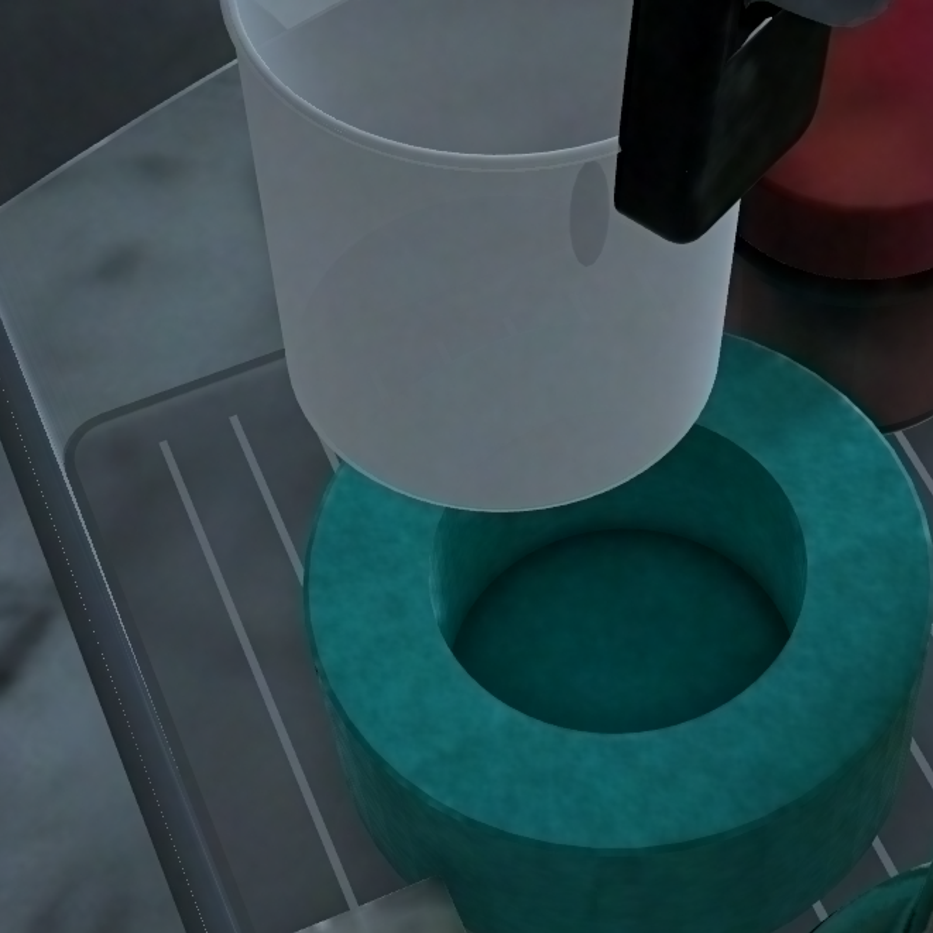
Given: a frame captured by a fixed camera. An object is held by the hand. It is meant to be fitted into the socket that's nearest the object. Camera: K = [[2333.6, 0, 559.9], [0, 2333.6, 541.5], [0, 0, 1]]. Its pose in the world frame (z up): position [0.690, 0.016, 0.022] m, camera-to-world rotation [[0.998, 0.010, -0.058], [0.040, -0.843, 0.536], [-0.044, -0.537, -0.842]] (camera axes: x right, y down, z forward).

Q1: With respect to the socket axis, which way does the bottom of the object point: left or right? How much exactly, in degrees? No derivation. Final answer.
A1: left, 3 degrees
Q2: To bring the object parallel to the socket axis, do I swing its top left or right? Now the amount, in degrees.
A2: left, 3 degrees
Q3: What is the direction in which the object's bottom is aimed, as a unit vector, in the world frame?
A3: [-0.05, -0.06, -1.00]
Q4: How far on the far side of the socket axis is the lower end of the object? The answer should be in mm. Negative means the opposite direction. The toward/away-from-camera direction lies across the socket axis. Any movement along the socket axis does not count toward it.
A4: -8.6
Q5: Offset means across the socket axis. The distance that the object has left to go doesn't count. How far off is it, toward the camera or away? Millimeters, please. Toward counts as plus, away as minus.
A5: +8.6 mm
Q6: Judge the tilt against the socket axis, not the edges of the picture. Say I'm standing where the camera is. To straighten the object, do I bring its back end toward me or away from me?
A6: Toward
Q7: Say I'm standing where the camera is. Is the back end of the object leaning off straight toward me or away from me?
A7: Away
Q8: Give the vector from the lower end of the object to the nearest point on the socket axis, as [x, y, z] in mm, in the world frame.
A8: [10.0, 9.6, 0.0]
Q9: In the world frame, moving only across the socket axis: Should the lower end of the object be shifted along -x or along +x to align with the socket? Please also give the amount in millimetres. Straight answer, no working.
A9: +x, 10.0 mm
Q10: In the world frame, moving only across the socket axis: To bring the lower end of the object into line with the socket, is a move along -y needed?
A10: no
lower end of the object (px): (503, 344)
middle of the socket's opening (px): (617, 565)
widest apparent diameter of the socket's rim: 378 px
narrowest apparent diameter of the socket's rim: 320 px
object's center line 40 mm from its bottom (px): (499, 45)
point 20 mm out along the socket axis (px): (613, 474)
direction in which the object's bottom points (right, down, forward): [-0.01, 0.59, 0.81]
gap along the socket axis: 57.6 mm
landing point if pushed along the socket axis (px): (533, 630)
